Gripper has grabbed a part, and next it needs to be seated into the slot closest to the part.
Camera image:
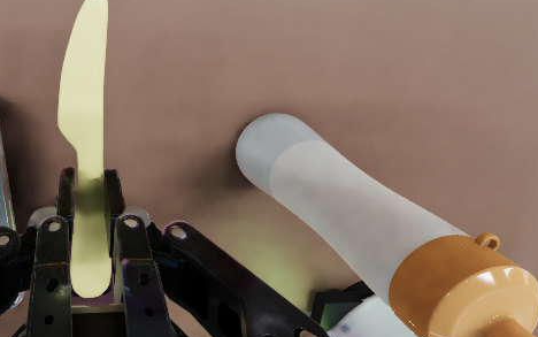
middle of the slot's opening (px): (91, 290)
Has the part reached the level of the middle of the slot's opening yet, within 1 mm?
yes
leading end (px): (91, 296)
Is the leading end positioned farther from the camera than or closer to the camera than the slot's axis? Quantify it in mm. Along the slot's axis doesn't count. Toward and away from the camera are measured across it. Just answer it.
closer, 3.7 mm
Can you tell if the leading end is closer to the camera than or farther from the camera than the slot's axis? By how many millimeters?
closer, 3.7 mm
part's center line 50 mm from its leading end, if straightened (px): (91, 221)
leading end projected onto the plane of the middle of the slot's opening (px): (91, 296)
